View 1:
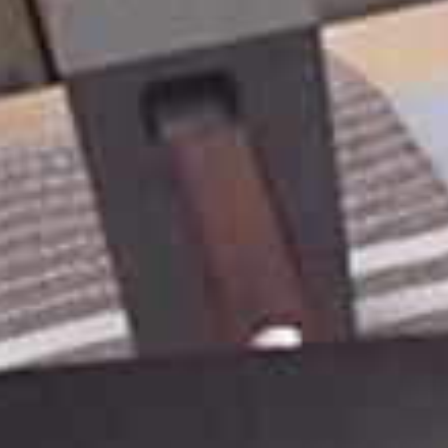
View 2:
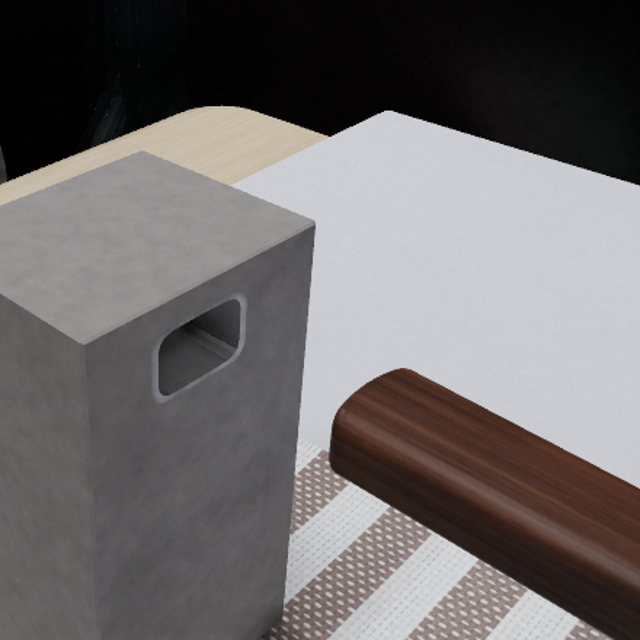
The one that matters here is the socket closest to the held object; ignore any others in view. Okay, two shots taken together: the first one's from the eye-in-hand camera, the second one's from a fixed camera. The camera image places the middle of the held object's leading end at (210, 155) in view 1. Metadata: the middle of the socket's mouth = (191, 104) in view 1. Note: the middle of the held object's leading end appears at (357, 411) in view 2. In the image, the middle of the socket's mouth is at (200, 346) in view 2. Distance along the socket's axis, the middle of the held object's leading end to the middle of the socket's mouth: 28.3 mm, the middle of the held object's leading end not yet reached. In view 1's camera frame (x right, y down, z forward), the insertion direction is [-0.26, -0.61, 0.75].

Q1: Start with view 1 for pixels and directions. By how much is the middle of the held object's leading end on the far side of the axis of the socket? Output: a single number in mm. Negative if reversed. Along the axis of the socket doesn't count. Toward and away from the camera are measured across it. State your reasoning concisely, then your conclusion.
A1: View 1: leading end at (210, 155), socket at (191, 104)
View 2: leading end at (357, 411), socket at (200, 346)
Let g be the gap along the axis, d the offset away from view 1's camera, and s the offset to the right in view 1
s ≈ 0.0 mm
In view 1 it looks 8.9 mm out along the axis: 0.45 g + 0.9 d = 8.9
In view 2 it looks 21.5 mm out along the axis: 0.82 g + 0.44 d + 0.36 s = 21.5
Solving: g = 28.6 mm, d = -4.4 mm
Final answer: -4.4

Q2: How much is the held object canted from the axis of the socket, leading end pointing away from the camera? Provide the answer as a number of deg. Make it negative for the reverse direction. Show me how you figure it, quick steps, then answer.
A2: If it were straight, the held object would be seen about 29° from end-on
It's seen about 29° from end-on
Its tail end leans 29 - 29 = 0°
Final answer: 0

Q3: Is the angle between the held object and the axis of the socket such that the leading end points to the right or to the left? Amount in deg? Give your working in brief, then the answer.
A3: Leading end at (210, 155)
50 mm back along its center line: (266, 324)
If it were straight, that would be at (268, 321)
The difference has a component of 3.5 px to the left
At about 7.13 px/mm, that's 3.5 / 7.13 = 0.5 mm
Its tail end leans asin(0.5 / 50) = 1° that way, so its leading end points to the right
Final answer: 1° right
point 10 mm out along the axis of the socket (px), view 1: (200, 128)
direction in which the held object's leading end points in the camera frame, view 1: [-0.25, -0.62, 0.74]
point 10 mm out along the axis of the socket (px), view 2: (251, 375)
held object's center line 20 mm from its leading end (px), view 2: (499, 490)
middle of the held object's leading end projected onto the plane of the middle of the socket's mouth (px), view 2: (198, 325)
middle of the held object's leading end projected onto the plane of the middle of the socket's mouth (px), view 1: (184, 85)

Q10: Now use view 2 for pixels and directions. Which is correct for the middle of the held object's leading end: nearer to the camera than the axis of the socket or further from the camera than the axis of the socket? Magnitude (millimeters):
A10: 3.2 mm nearer

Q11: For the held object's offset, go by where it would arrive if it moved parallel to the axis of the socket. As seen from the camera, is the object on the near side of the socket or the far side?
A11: near
